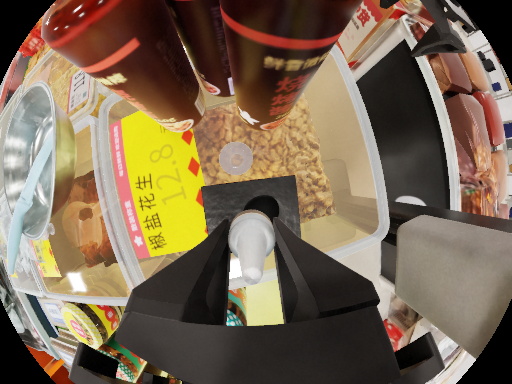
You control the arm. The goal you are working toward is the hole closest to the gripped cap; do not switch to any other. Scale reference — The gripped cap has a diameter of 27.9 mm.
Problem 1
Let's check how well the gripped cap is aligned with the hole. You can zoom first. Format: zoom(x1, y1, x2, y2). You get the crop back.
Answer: zoom(210, 160, 350, 300)
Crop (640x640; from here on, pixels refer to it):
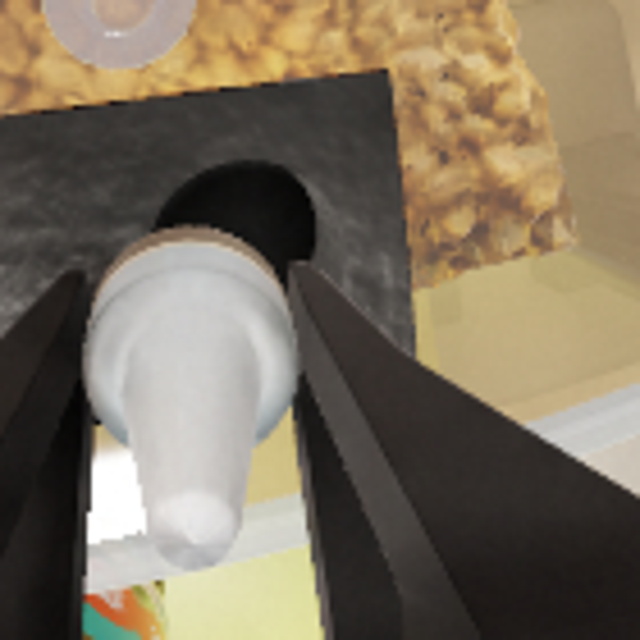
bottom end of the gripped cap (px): (189, 319)
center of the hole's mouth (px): (247, 259)
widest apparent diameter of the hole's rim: 199 px
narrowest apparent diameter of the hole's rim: 193 px
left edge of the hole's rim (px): (147, 260)
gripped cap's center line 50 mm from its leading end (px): (195, 493)
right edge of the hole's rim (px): (345, 258)
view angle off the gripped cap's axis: 18°
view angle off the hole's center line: 11°
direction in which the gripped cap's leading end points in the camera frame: [-0.03, -0.12, 0.99]
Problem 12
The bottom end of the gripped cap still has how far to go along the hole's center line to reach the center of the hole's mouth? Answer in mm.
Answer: Unclear from nearly end-on: about 0 to 8 mm. A look from the side would help.
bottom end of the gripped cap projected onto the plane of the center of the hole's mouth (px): (189, 314)
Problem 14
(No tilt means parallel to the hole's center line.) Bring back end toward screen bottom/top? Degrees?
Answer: Toward screen top, 4°
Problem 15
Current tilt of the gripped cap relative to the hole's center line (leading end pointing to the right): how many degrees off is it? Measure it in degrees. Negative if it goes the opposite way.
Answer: 0
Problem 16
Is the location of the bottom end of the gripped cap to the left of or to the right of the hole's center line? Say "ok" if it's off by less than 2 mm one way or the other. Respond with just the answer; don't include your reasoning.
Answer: left
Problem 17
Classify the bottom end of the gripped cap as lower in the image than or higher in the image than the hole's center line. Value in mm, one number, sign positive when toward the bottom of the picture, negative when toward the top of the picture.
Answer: +8
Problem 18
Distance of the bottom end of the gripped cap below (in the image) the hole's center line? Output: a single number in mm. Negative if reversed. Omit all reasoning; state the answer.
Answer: +8
